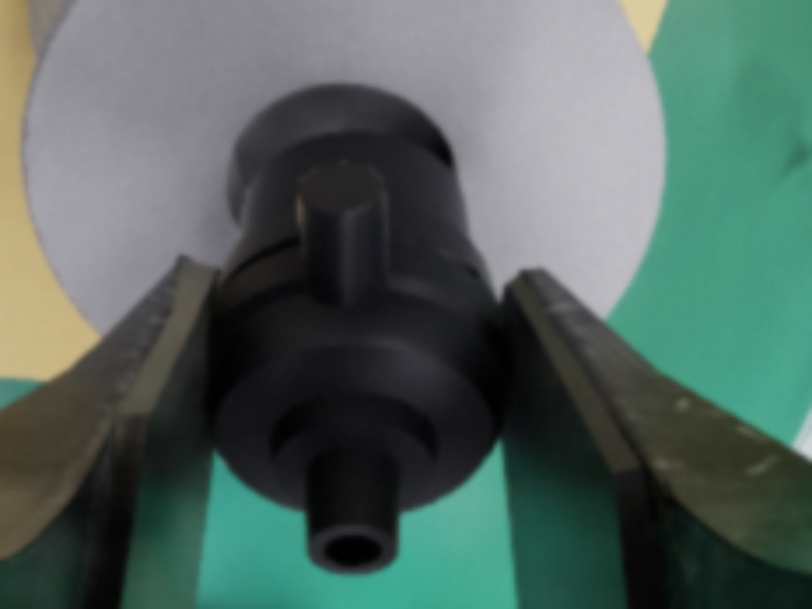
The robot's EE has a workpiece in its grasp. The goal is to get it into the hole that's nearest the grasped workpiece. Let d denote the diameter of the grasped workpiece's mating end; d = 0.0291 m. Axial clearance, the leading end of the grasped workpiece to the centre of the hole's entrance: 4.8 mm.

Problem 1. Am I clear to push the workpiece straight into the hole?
No. Tilt the workpiece's tail end 10 deg closer to the camera, pivoting on its leading end. Move the workpiece 2 mm left and 2 mm closer to the camera. Then push it straight in.
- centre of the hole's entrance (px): (341, 188)
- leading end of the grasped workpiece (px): (354, 220)
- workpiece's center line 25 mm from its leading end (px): (354, 364)
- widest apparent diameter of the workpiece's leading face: 224 px
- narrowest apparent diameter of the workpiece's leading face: 169 px
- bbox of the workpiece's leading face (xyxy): [242, 130, 466, 300]
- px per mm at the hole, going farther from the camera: 6.7
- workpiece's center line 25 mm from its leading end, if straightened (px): (352, 336)
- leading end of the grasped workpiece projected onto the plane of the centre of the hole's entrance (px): (355, 201)
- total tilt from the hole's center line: 10 deg
